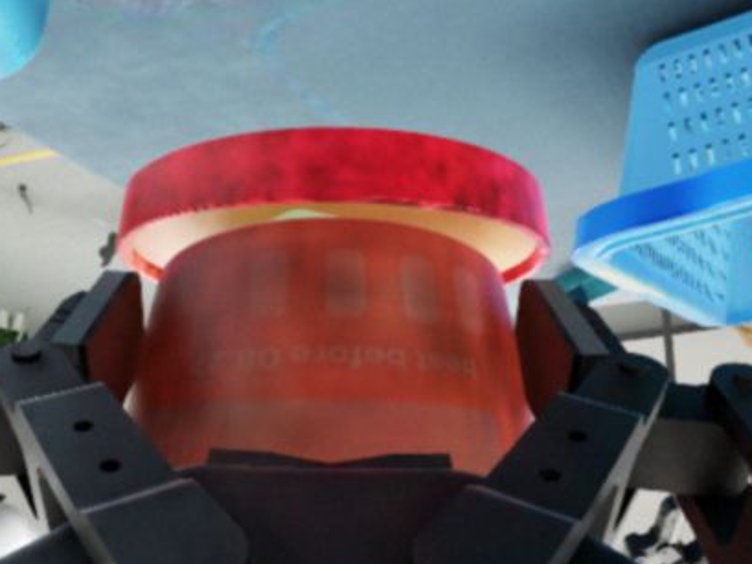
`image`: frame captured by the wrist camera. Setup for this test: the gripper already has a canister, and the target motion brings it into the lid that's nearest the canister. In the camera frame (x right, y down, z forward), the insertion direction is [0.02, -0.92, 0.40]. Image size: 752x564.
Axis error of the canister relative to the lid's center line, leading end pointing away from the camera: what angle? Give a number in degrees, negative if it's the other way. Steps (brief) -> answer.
If it were straight, the canister would be seen about 78° from end-on
It's seen about 67° from end-on
Its rear end leans 78 - 67 = 11° nearer to the camera, so its leading end points further from the camera
So: 11
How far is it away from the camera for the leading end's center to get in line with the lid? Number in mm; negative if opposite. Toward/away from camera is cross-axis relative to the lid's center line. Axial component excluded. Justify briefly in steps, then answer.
Leading end at (330, 297), lid at (333, 270)
Gap along the axis ≈ 10.6 mm
Pushed straight in, it lands at (331, 255)
Its miss has a component of 15.0 px nearer to the camera
Scale that way ≈ 0.96 px/mm
Offset = 15.0 / 0.96 = 15.6 mm
So: 15.6
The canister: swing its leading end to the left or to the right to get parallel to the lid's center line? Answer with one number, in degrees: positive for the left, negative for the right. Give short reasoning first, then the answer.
Leading end at (330, 297)
30 mm back along its center line: (329, 417)
If it were straight, that would be at (329, 420)
The difference has a component of 0.0 px to the left
At about 4.35 px/mm, that's 0.0 / 4.35 = 0.0 mm
Its rear end leans asin(0.0 / 30) = 0° that way
So: 0
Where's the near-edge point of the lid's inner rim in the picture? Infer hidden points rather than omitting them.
(334, 202)
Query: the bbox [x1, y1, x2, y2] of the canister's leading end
[158, 213, 502, 351]
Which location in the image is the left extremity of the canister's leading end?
(162, 293)
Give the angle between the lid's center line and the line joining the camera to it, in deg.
76
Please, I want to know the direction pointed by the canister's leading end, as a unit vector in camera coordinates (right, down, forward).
[0.03, -0.82, 0.57]
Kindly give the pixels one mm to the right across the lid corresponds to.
3.7
